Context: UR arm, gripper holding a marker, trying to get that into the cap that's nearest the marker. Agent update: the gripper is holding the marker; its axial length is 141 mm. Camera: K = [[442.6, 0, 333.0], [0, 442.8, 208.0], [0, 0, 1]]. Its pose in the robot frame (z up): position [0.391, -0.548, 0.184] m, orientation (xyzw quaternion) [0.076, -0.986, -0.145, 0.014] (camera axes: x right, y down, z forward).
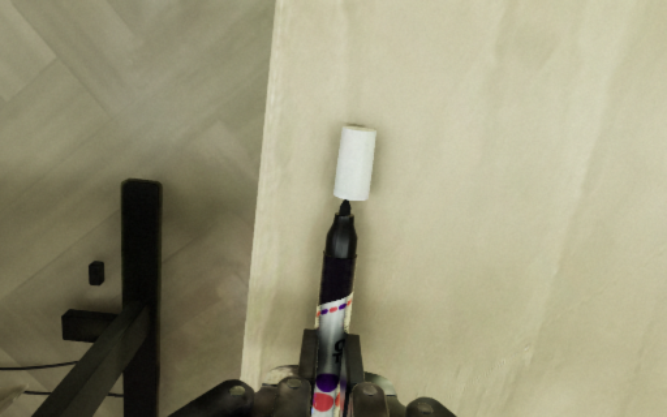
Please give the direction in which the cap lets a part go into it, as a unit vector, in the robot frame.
[0.04, -1.00, 0.00]

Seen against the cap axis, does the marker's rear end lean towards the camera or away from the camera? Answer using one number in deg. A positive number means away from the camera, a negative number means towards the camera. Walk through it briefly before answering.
Leading end at (346, 199)
50 mm back along its center line: (333, 311)
If it were straight, that would be at (332, 307)
The difference has a component of 3.8 px towards the camera
At about 1.15 px/mm, that's 3.8 / 1.15 = 3.3 mm
Its rear end leans asin(3.3 / 50) = 4° that way, so its leading end points away from the camera
Answer: -4

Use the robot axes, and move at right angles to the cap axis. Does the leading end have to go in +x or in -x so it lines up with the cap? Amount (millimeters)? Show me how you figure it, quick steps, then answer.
Move right ≈ 1.7 mm, along [-1.00, -0.04, 0.07]
Move away from the camera ≈ 1.6 mm, along [-0.07, 0.00, -1.00]
x: 1.7 × -1.0 + 1.6 × -0.07 = -1.8 mm
Answer: -x, 1.8 mm

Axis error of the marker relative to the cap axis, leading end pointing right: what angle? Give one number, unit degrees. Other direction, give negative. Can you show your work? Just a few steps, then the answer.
Leading end at (346, 199)
50 mm back along its center line: (333, 311)
If it were straight, that would be at (332, 307)
The difference has a component of 1.3 px right
At about 2.29 px/mm, that's 1.3 / 2.29 = 0.6 mm
Its rear end leans asin(0.6 / 50) = 1° that way, so its leading end points left
Answer: -1

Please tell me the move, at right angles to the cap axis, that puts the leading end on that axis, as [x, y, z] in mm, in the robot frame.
[-1.8, -0.1, -1.4]

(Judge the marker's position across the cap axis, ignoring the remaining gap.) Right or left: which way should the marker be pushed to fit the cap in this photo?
It should be pushed to the right.

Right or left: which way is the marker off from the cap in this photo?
It's off to the left.

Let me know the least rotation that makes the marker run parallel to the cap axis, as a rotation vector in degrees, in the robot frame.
[-4, 0, 0]

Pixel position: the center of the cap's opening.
(350, 195)

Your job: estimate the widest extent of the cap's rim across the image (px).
34 px

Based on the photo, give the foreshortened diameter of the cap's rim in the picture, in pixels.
9 px

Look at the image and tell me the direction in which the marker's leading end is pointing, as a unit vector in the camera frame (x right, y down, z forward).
[0.10, -0.97, -0.22]

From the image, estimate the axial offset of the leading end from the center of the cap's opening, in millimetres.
1.4 mm

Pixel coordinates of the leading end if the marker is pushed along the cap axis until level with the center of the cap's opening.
(346, 196)

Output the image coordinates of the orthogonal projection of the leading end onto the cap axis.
(350, 198)
